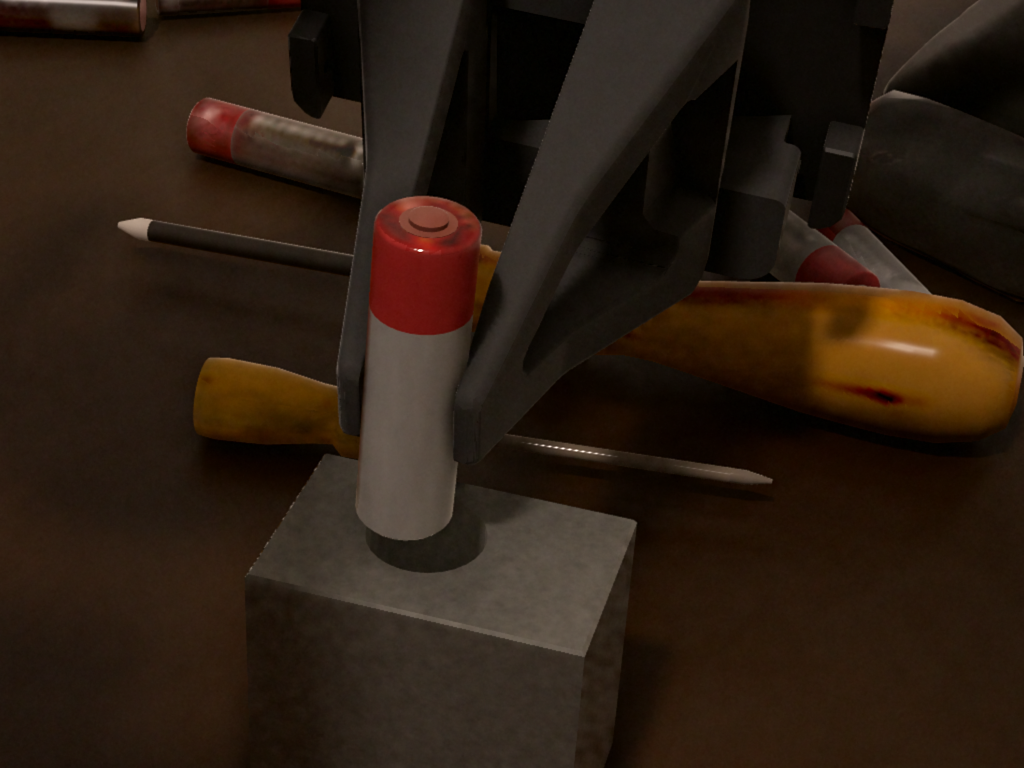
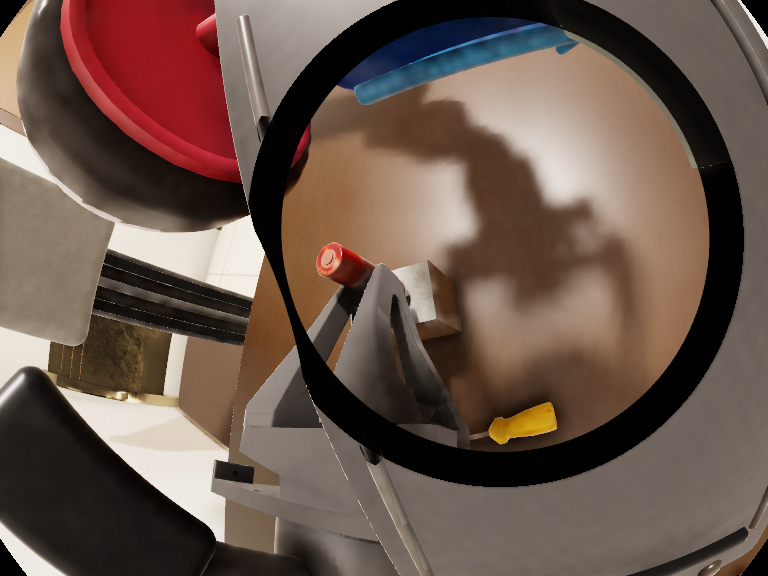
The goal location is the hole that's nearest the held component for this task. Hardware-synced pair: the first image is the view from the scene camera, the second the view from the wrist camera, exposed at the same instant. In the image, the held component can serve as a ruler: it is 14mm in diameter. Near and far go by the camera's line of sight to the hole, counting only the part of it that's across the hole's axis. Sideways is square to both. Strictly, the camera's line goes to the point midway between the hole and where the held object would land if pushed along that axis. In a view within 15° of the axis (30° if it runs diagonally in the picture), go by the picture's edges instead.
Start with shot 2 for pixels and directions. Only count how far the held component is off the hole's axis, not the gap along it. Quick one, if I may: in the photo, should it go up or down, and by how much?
Down, 3.9 mm
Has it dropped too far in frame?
No
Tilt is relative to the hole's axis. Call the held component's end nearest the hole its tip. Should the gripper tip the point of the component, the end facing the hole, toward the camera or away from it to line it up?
Away from it
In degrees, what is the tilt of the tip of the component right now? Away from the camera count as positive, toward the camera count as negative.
-4°
